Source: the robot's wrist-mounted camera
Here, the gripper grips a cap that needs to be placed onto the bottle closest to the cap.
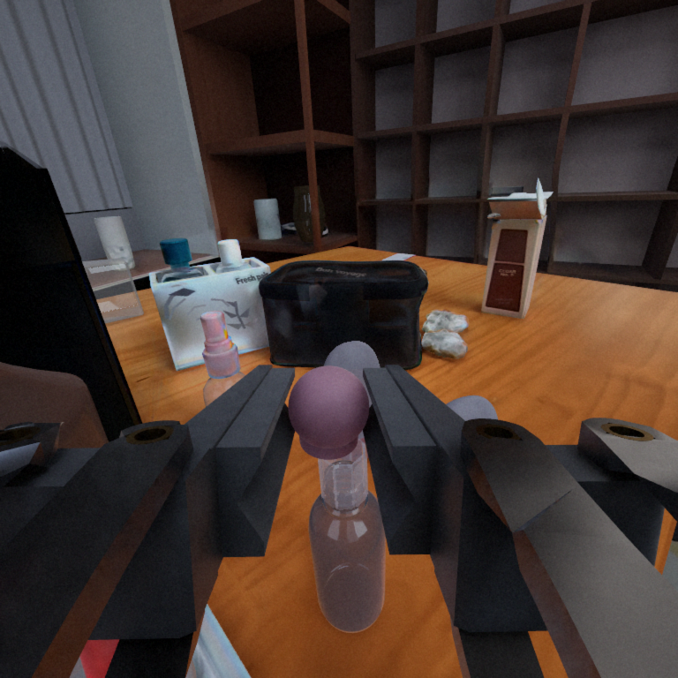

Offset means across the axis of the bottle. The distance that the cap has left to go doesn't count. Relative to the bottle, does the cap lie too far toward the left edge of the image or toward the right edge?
It lies too far toward the left edge.
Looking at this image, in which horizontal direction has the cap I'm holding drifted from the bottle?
To the left.
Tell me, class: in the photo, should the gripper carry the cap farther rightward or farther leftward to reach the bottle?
It should carry it farther rightward.
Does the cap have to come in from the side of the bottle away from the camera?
No
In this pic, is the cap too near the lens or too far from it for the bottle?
Too near
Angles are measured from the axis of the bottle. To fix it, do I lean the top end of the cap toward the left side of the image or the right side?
Left side
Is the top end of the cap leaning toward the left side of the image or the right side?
Right side
